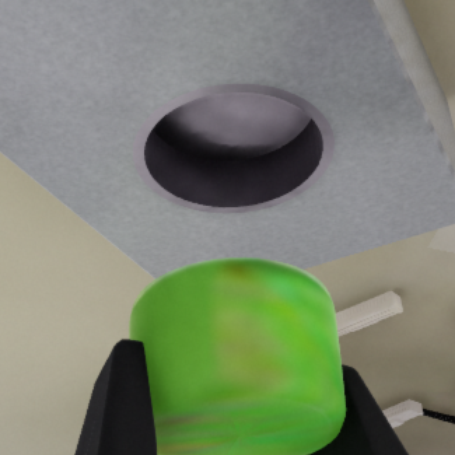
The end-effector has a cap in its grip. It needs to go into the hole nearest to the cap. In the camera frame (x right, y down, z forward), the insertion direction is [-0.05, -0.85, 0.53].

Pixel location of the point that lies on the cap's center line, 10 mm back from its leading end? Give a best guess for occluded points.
(235, 374)

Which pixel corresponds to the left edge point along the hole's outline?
(144, 160)

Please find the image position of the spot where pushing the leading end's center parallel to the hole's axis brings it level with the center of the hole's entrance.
(221, 133)

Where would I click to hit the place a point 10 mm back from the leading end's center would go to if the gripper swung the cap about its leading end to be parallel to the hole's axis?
(235, 375)

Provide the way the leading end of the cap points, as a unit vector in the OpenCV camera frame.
[-0.05, -0.83, 0.55]

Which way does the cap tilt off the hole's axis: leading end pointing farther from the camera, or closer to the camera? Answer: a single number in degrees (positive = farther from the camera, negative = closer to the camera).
2

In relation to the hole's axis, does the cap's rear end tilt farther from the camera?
no

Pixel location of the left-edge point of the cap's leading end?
(130, 320)

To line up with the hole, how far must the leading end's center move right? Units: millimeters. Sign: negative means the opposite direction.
1.9

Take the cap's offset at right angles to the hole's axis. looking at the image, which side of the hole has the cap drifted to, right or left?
left

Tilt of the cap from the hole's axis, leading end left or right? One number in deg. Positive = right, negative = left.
0

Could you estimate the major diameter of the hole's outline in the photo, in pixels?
179

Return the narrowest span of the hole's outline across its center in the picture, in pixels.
114

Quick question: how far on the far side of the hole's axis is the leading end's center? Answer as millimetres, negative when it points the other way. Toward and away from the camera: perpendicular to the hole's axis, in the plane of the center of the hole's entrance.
-5.9

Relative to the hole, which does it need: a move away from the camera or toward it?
away

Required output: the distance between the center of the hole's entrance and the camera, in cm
14.7 cm

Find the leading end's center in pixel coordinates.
(231, 313)

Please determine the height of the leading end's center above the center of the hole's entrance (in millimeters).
34.6

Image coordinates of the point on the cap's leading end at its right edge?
(333, 306)

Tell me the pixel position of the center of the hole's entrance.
(233, 155)

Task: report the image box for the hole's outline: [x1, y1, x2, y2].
[144, 92, 322, 207]
